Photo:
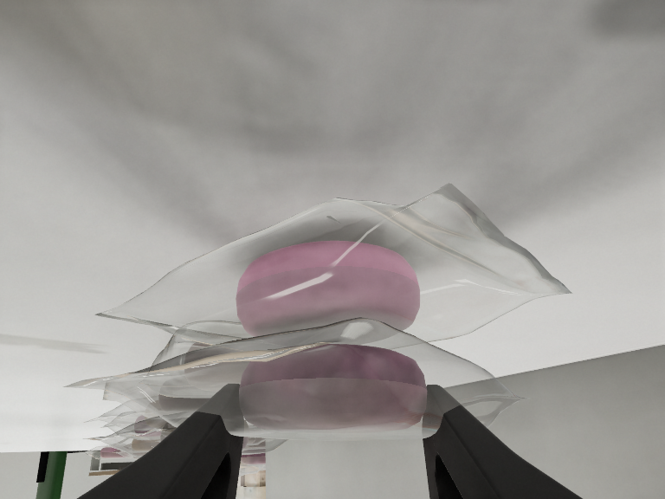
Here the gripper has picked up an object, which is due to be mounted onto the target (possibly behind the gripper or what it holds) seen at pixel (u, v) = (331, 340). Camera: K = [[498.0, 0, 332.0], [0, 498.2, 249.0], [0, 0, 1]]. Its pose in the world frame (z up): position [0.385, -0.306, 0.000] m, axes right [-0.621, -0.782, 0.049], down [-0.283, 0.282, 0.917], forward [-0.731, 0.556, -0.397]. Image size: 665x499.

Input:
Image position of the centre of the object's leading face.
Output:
x=334, y=352
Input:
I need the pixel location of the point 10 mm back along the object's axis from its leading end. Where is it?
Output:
x=334, y=396
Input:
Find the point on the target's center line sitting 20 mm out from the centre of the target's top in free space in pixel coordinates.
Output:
x=335, y=436
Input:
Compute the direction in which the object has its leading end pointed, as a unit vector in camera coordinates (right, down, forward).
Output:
[0.00, -0.92, 0.40]
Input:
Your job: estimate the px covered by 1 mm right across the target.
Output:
4.5
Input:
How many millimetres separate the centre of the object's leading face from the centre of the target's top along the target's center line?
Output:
1.3 mm
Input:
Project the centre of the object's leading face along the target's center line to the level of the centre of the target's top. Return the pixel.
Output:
x=333, y=346
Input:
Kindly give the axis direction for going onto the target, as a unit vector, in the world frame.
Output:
[0.00, 0.00, -1.00]
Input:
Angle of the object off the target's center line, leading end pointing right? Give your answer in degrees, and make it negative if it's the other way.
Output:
3
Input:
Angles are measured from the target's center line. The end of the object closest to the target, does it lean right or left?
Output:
It leans right.
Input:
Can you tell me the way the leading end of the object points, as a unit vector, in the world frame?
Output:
[-0.03, -0.04, -1.00]
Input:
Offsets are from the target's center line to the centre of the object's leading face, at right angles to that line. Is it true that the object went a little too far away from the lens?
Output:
Yes
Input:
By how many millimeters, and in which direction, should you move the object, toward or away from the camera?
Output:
6.6 mm toward the camera
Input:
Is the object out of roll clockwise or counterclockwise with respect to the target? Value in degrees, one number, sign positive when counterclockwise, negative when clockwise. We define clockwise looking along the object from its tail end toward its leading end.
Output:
-2
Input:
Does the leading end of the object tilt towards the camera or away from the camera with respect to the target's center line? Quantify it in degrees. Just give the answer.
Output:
0 degrees
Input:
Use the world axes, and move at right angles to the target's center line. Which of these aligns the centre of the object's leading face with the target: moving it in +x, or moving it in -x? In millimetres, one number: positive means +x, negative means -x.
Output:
5.6
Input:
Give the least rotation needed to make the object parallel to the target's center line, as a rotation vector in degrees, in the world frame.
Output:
[2, -2, 0]
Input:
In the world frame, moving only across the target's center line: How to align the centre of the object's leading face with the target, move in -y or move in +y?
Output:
-y
